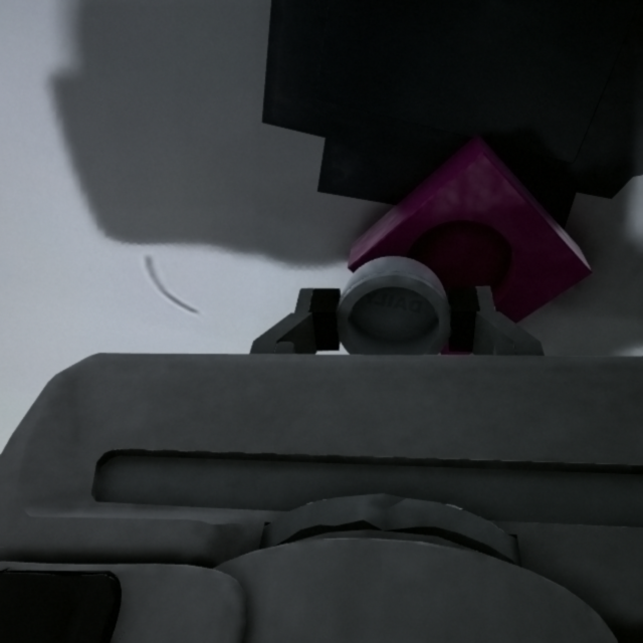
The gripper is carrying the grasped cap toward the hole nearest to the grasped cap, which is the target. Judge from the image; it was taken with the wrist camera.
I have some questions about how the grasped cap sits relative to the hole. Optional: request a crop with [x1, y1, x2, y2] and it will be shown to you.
[190, 60, 560, 430]
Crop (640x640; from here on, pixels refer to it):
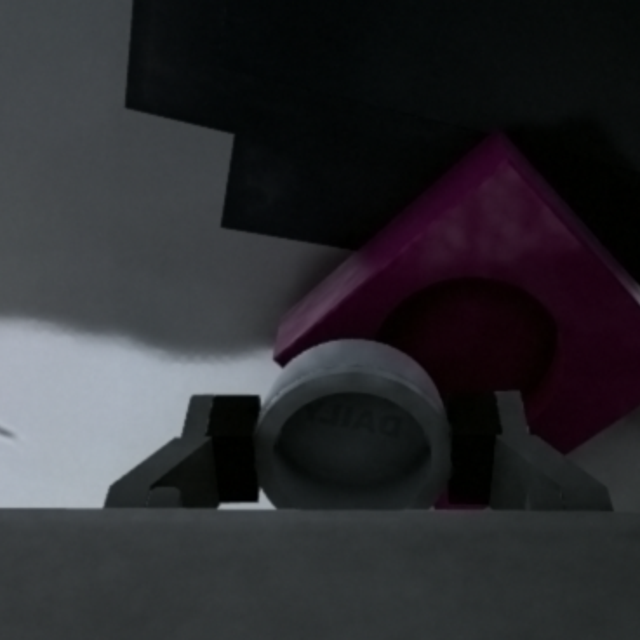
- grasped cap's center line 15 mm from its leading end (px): [351, 450]
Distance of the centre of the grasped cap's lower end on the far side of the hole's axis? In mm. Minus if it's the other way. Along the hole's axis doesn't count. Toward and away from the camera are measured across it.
2.6
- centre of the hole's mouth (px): [465, 365]
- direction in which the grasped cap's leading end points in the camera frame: [0.12, -0.53, 0.84]
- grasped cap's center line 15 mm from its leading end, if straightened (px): [349, 451]
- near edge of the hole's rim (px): [465, 277]
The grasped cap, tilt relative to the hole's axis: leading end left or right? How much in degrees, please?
left, 1°
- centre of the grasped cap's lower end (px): [352, 414]
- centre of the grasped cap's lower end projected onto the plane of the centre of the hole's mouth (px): [354, 380]
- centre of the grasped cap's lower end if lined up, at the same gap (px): [469, 399]
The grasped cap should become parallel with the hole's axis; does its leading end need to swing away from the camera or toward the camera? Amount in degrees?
toward, 1°
